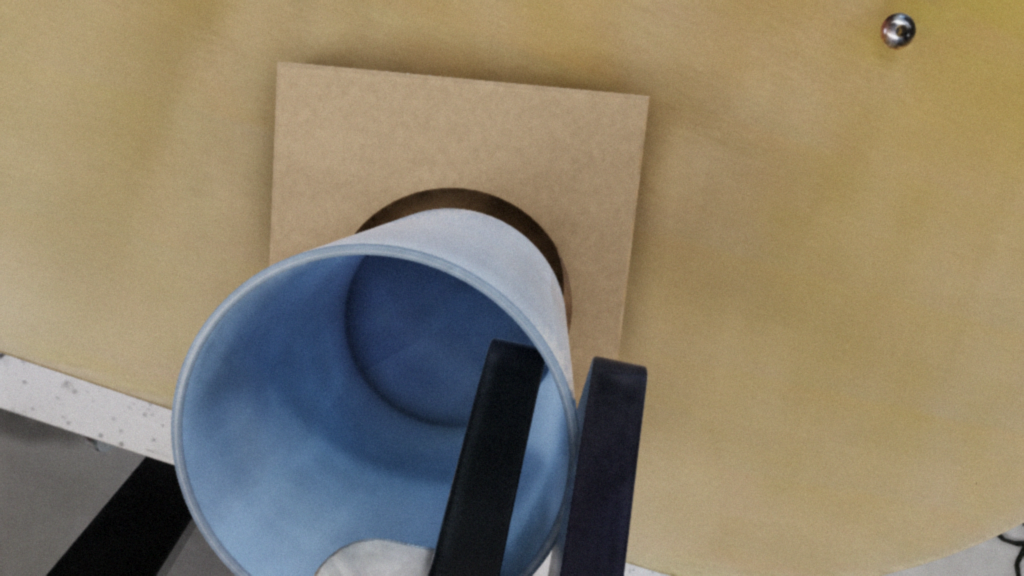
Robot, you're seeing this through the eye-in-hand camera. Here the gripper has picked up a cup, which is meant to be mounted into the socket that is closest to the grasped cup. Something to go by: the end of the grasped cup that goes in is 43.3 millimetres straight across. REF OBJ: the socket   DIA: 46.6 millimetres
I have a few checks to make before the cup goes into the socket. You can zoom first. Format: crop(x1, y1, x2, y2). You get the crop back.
crop(130, 0, 650, 520)
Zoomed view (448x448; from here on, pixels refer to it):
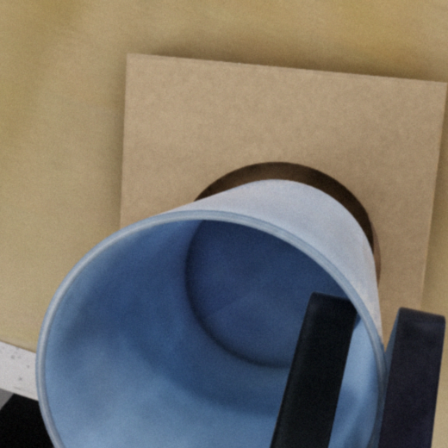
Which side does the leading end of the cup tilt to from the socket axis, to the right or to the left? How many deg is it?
right, 7.6°
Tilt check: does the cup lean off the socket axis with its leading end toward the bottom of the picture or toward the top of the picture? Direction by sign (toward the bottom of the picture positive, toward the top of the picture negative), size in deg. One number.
+1.0
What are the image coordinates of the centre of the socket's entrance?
(277, 265)
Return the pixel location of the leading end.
(278, 276)
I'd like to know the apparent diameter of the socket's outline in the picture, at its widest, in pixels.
209 px
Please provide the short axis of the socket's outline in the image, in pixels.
201 px
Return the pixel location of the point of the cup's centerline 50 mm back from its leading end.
(230, 351)
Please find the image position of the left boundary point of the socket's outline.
(172, 266)
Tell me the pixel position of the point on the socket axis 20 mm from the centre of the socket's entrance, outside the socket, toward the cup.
(275, 289)
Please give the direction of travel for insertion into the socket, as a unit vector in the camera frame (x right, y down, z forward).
[-0.05, -0.21, 0.98]
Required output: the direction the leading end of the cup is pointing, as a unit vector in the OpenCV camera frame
[0.09, -0.20, 0.98]
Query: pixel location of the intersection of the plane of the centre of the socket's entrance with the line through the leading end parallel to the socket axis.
(278, 266)
